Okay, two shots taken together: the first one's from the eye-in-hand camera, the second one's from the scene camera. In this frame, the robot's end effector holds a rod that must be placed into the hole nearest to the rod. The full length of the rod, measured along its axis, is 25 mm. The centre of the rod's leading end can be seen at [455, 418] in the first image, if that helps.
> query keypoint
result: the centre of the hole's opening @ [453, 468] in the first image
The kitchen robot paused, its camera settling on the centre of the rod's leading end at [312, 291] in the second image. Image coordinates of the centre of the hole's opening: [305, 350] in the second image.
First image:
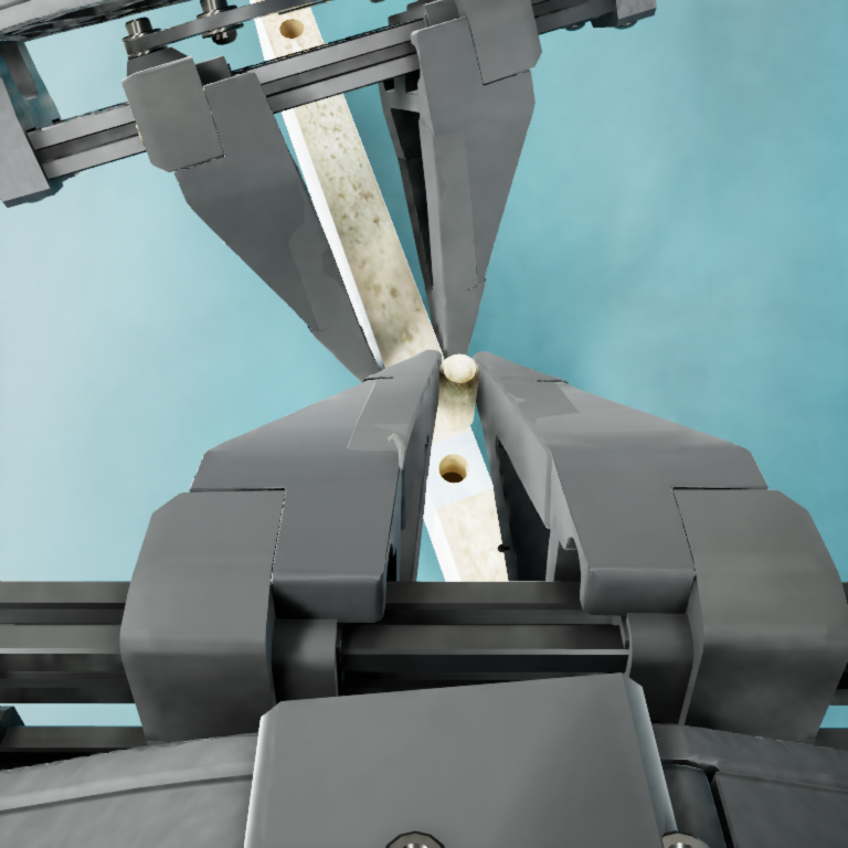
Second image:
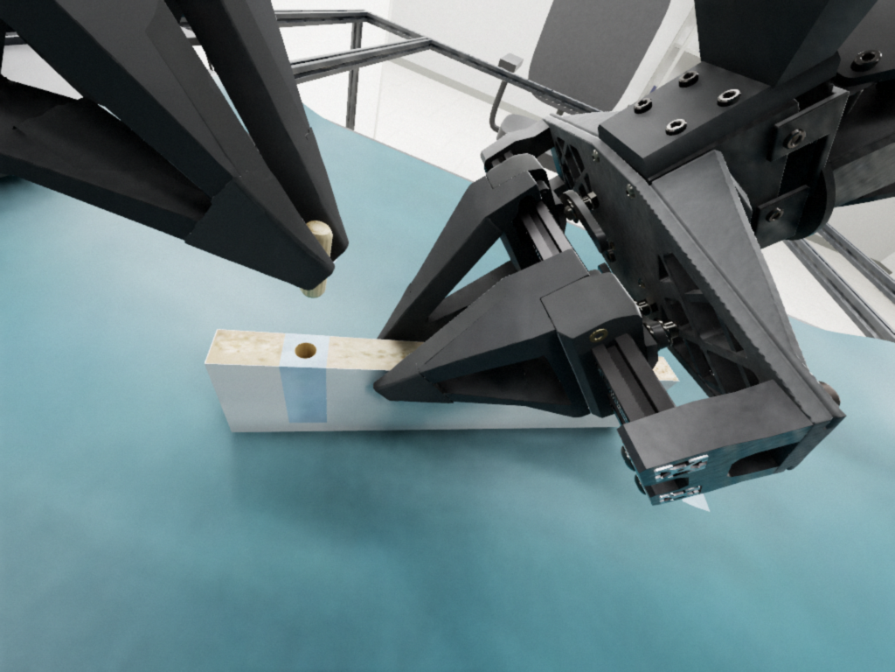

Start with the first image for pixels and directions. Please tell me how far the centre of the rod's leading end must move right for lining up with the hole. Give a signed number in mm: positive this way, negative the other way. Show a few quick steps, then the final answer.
Bottom at [455, 418], hole at [453, 468]
Gap along the axis ≈ 32.4 mm
Pushed straight in, it lands at [452, 459]
Its miss has a component of 2.6 px left
Scale that way ≈ 3.81 px/mm
Offset = 2.6 / 3.81 = 0.7 mm
Answer: 0.7

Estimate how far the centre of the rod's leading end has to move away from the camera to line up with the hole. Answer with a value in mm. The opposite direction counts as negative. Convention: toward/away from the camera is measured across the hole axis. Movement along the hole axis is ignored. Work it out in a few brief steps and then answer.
The first image: bottom at [455, 418], hole at [453, 468]
The second image: bottom at [312, 291], hole at [305, 350]
Let g be the gap along the axis, d the offset away from the first image's camera, and s the offset to the right in the first image
s ≈ -0.7 mm
In the first image it looks 11.3 mm out along the axis: 0.28 g + 0.96 d + 0.01 s = 11.3
In the second image it looks 19.4 mm out along the axis: 0.62 g - 0.42 d - 0.67 s = 19.4
Solving: g = 32.2 mm, d = 2.4 mm
Answer: -2.4

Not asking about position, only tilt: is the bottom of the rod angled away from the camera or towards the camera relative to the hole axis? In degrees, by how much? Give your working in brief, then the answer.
If it were straight, the rod would be seen about 20° from end-on
It's seen about 24° from end-on
Its upper end leans 24 - 20 = 4° away from the camera, so its bottom points towards the camera
Answer: 4° towards
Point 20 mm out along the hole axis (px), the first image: [456, 445]
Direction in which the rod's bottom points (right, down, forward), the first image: [0.00, 0.39, 0.92]
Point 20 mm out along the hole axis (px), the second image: [305, 315]
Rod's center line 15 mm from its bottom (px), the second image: [315, 255]
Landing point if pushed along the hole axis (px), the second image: [312, 351]
